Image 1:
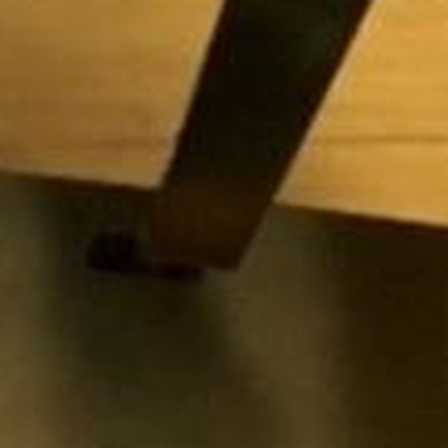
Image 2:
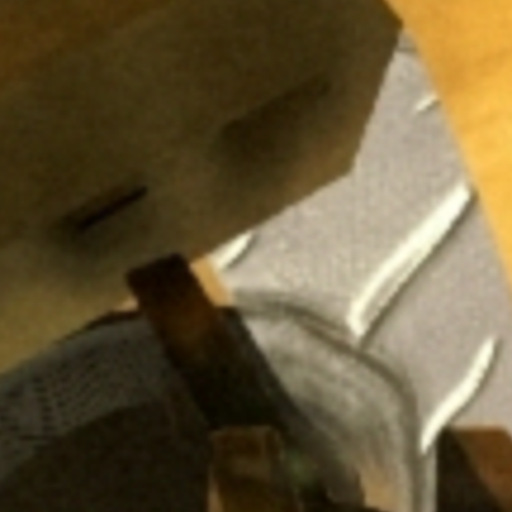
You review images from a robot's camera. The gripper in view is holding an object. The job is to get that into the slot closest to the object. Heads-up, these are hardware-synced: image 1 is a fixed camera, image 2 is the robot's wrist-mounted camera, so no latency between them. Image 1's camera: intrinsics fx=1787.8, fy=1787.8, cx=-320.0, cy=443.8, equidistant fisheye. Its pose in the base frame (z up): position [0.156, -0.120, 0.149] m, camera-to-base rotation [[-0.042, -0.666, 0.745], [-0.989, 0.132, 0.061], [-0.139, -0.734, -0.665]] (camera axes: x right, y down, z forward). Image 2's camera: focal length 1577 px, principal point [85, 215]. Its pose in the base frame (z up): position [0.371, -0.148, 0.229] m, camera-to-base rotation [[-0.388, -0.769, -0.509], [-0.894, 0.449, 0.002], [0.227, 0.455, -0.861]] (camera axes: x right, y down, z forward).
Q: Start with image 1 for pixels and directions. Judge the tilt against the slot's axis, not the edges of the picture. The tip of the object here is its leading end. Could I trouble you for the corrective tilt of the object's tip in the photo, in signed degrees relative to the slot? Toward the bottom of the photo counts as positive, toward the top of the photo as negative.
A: -12°
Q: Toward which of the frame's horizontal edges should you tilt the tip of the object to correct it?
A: Toward the top edge
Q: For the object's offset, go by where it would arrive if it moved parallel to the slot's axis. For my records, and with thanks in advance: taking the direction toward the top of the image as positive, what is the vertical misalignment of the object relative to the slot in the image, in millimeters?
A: -2.3 mm
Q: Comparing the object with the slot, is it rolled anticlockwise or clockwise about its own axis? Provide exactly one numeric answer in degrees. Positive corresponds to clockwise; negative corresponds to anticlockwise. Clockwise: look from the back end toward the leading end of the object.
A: 6
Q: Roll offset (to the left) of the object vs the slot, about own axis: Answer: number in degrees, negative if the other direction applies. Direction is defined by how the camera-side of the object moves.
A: 6
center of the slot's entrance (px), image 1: [147, 257]
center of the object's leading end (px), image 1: [186, 258]
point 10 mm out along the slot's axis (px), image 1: [183, 221]
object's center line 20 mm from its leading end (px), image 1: [246, 123]
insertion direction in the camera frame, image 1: [-0.04, 0.17, 0.98]
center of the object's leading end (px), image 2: [151, 262]
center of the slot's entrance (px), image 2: [112, 208]
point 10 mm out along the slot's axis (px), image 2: [155, 272]
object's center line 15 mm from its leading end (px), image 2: [208, 355]
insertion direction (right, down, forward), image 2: [-0.52, -0.78, 0.35]
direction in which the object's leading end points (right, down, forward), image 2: [-0.43, -0.72, 0.54]
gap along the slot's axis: 7.8 mm
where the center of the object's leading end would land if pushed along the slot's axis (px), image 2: [117, 212]
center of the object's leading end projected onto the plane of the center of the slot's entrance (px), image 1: [157, 283]
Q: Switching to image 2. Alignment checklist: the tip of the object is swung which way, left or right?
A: right
